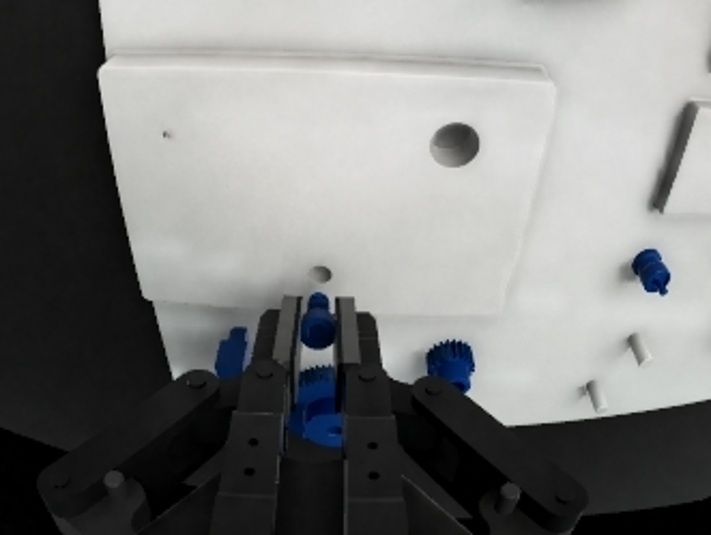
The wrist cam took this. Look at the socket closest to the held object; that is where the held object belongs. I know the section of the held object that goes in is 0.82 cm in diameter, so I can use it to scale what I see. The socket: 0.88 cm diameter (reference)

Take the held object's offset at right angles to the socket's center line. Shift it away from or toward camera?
Toward
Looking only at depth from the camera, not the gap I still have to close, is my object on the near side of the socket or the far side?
It's on the far side.
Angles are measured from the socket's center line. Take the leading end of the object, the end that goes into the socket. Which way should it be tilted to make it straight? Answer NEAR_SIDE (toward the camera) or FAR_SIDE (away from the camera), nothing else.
NEAR_SIDE
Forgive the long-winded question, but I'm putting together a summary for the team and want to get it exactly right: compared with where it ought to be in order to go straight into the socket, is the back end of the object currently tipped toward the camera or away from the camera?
Toward
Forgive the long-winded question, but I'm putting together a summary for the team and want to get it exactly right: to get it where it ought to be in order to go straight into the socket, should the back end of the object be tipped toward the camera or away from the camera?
Away
